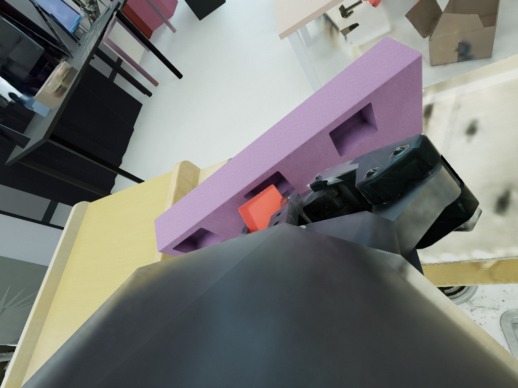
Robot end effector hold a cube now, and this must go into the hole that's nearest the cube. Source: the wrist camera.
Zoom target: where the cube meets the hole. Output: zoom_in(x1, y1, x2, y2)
zoom_in(170, 110, 320, 260)
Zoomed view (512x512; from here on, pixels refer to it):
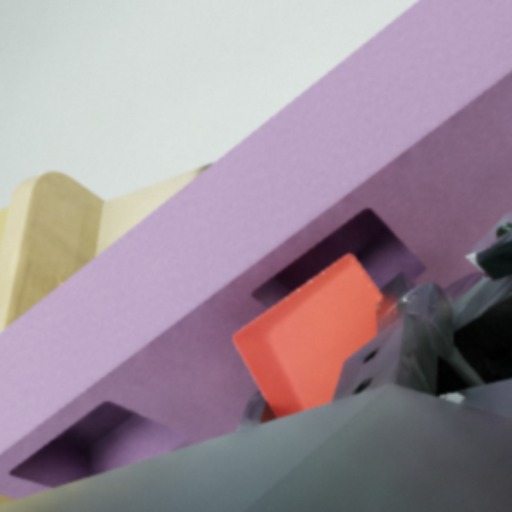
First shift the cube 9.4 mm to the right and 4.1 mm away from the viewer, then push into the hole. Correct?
No. Swing the cube's rear end 5.9 degrees to the left and 4.3 degrees toward the viewer, pivoting on its leading end. Turn it 7.9 degrees anticlockwise, as seen from its rear end. Then make that move, and guide it straight in.
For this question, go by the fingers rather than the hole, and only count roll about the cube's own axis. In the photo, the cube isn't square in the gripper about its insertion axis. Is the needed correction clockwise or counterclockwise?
Counterclockwise
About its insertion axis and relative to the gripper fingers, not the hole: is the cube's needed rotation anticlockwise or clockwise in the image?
anticlockwise
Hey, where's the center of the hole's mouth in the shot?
[342, 281]
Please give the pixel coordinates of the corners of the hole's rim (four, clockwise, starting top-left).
[248, 294], [368, 205], [428, 269], [320, 345]
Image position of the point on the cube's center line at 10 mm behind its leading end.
[336, 355]
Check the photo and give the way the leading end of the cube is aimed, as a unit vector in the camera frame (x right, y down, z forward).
[-0.45, -0.70, 0.55]
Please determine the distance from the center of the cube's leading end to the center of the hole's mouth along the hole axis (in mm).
9.0 mm
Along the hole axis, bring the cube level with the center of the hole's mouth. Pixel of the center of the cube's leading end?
[299, 290]
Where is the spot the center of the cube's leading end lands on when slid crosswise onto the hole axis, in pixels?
[358, 310]
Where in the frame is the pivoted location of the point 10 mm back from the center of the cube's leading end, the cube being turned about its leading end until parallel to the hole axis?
[331, 356]
